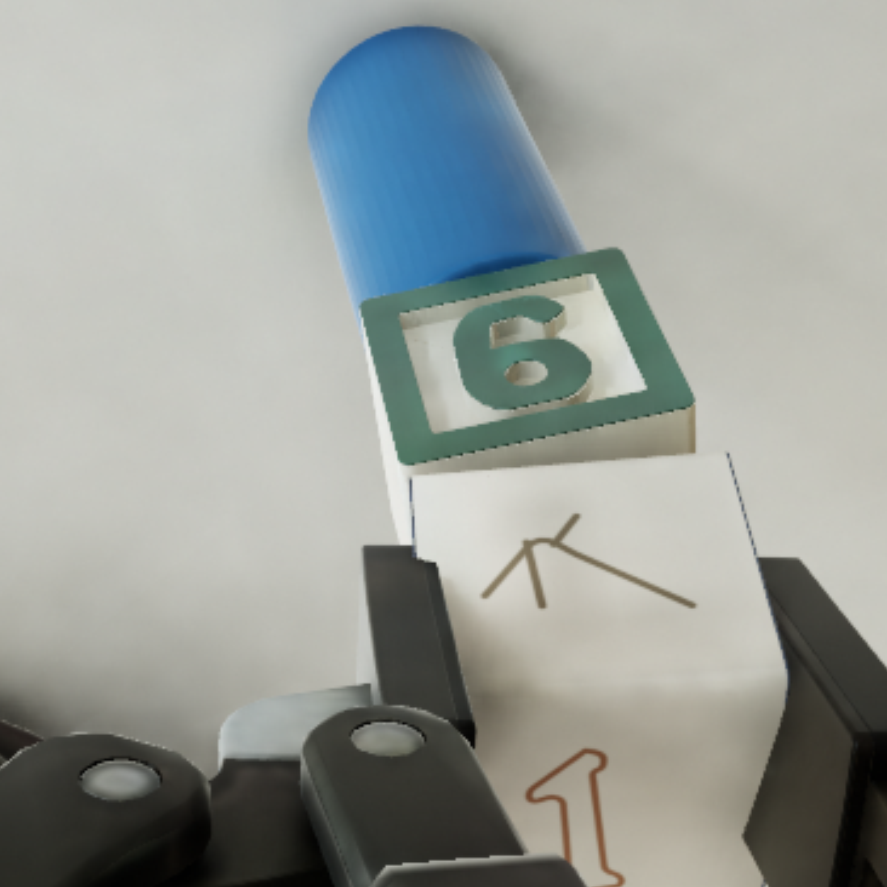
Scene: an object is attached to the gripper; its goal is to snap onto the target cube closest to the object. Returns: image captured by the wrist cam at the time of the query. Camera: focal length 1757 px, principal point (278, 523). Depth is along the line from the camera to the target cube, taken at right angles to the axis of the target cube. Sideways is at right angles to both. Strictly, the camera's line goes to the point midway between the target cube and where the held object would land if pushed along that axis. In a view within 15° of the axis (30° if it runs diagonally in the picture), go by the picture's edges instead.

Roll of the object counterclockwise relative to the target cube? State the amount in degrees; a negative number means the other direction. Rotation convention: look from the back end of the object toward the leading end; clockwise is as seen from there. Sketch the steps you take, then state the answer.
Across its leading end, its midline runs from (415, 585) to (717, 562)
Matched to the target cube, that would run from (416, 593) to (718, 555)
So it's rolled about 4° clockwise
=> -4
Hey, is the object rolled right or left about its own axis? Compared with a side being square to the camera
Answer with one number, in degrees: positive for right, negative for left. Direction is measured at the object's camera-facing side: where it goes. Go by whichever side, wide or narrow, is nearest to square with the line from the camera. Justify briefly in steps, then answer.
Across its leading end, its midline runs from (415, 585) to (717, 562)
Square to the camera, that would run from (417, 600) to (717, 547)
So it's rolled about 8° right
=> 8
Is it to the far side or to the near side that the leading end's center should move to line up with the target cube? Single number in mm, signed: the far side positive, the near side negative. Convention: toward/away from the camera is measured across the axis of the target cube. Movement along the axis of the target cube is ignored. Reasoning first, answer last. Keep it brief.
Leading end at (565, 574), target cube at (559, 550)
Gap along the axis ≈ 3.6 mm
Pushed straight on, it lands at (557, 550)
Its miss has a component of 0.1 px to the far side
Scale that way ≈ 7.02 px/mm
Offset = 0.1 / 7.02 = 0.0 mm
=> 0.0
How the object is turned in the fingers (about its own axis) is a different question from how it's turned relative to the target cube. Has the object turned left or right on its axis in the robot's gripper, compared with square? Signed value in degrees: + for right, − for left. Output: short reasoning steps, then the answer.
Across its leading end, its midline runs from (415, 585) to (717, 562)
Square in the fingers, that would run from (415, 571) to (715, 577)
So it's rolled about 7° left
=> -7
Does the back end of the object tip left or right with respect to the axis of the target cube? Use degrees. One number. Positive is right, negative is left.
-6
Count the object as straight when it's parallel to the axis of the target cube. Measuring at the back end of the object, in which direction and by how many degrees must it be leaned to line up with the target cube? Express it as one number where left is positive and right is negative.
-6°
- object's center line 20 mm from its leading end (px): (593, 720)
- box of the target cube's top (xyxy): [398, 404, 703, 679]
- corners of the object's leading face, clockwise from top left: (407, 470), (728, 445), (708, 667), (422, 688)
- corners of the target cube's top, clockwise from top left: (398, 467), (700, 404), (703, 624), (433, 679)
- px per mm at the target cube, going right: 9.9
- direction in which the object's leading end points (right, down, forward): [0.00, -0.65, 0.76]
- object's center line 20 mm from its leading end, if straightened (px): (617, 718)
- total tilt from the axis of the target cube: 6°
